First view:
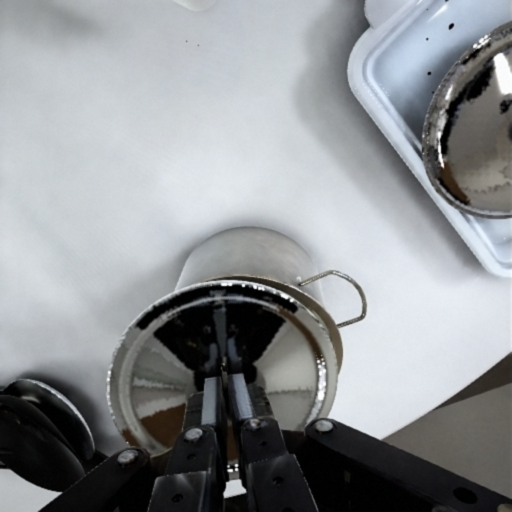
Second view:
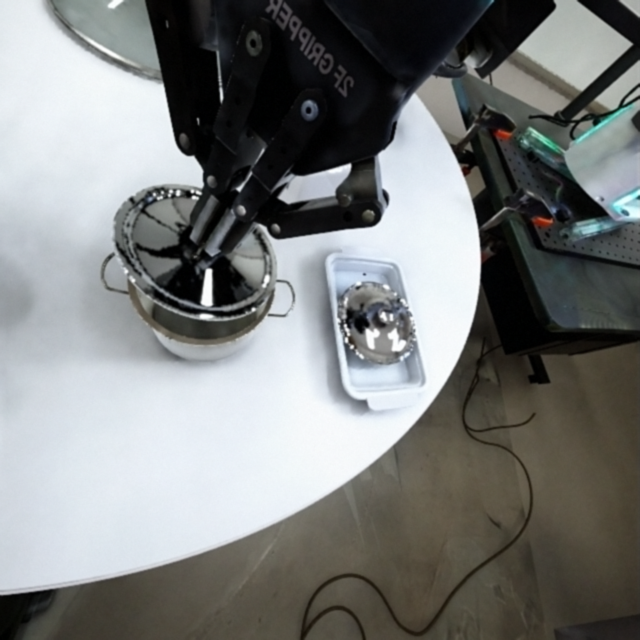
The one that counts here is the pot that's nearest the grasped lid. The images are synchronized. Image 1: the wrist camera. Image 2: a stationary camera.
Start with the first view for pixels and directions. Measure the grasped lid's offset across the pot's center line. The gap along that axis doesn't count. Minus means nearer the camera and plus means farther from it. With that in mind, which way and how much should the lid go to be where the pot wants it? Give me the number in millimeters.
+5.1 mm
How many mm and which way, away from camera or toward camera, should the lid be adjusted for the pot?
5.1 mm away from the camera.
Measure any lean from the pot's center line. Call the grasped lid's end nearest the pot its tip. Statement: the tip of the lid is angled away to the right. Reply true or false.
false
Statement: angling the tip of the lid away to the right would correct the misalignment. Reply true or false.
true
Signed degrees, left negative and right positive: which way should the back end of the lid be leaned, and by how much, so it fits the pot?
-7°
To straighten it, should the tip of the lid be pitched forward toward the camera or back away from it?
The tip should be pitched forward toward the camera.
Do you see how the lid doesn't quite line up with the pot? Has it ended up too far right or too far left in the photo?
It's ended up too far left.
